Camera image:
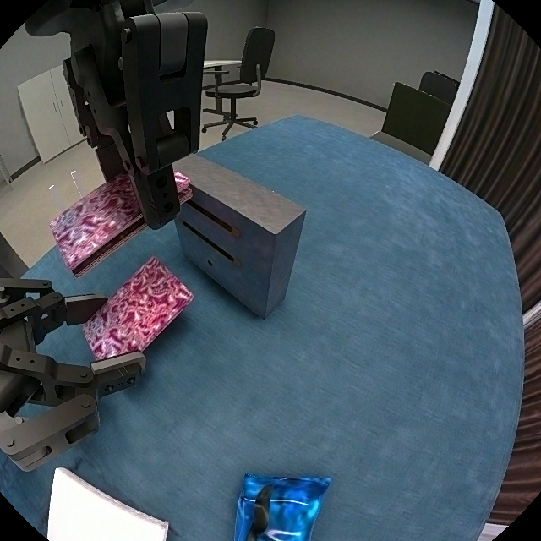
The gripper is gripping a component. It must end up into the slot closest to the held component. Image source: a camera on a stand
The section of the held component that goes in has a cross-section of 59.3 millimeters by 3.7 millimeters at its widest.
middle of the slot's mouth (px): [205, 239]
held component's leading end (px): [172, 273]
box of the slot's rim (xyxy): [182, 220, 234, 261]
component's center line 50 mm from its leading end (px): [124, 320]
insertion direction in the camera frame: [0.63, -0.59, 0.50]
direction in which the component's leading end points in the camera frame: [0.66, -0.67, 0.35]
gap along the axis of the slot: 34.2 mm
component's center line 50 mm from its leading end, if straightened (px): [120, 317]
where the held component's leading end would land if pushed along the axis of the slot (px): [206, 247]

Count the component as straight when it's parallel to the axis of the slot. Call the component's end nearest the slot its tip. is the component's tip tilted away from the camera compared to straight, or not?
no

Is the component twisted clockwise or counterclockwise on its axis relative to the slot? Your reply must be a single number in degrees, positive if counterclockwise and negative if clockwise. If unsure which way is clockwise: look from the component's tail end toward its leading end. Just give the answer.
5

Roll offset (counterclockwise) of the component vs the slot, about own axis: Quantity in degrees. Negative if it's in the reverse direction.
5

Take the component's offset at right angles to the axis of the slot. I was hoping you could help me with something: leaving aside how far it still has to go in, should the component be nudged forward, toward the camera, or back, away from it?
forward

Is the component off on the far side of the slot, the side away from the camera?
Yes

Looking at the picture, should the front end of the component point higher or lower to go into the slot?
lower
